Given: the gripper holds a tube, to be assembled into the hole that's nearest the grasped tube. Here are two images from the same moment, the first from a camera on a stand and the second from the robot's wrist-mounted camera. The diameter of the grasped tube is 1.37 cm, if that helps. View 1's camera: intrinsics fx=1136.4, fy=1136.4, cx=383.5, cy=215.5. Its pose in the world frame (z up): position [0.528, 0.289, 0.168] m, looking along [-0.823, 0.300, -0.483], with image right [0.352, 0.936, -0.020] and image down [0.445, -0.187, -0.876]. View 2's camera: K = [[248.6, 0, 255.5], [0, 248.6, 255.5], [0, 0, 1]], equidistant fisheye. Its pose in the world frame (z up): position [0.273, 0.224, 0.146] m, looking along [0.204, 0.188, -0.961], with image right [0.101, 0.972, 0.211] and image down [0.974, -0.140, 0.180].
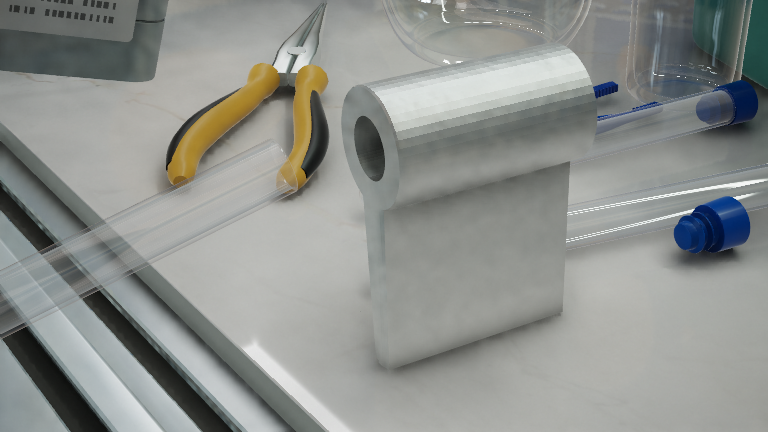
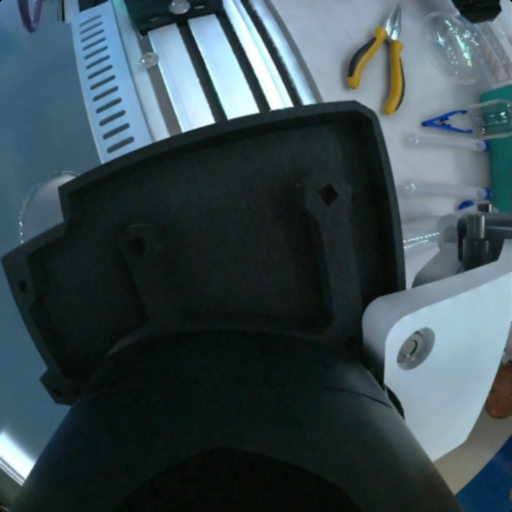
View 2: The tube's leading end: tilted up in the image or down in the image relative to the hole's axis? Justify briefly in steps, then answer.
Leading end at (433, 236)
10 mm back along its center line: (420, 240)
If it were straight, that would be at (423, 240)
The difference has a component of 1.3 px up in the image
At about 1.76 px/mm, that's 1.3 / 1.76 = 0.7 mm
Its tail end leans asin(0.7 / 10) = 4° that way, so its leading end points down in the image
=> Down

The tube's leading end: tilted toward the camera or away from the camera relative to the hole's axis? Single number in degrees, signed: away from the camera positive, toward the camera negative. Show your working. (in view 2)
If it were straight, the tube would be seen about 40° from end-on
It's seen about 53° from end-on
Its tail end leans 53 - 40 = 13° away from the camera, so its leading end points toward the camera
=> -13
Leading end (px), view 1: (283, 164)
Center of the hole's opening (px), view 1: (369, 148)
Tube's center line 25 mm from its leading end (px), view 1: (187, 212)
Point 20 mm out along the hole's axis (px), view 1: (291, 167)
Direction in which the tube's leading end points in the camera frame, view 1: [0.85, -0.44, 0.30]
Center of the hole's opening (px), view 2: (452, 237)
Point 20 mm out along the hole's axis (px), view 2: (435, 245)
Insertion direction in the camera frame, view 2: [0.95, -0.26, 0.16]
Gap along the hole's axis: 19.8 mm
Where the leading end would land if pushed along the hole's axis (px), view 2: (450, 229)
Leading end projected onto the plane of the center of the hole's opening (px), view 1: (359, 146)

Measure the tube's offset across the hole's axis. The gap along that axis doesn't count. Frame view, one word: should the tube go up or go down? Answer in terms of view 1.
down

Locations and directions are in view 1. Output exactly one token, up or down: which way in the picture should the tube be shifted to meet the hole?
down
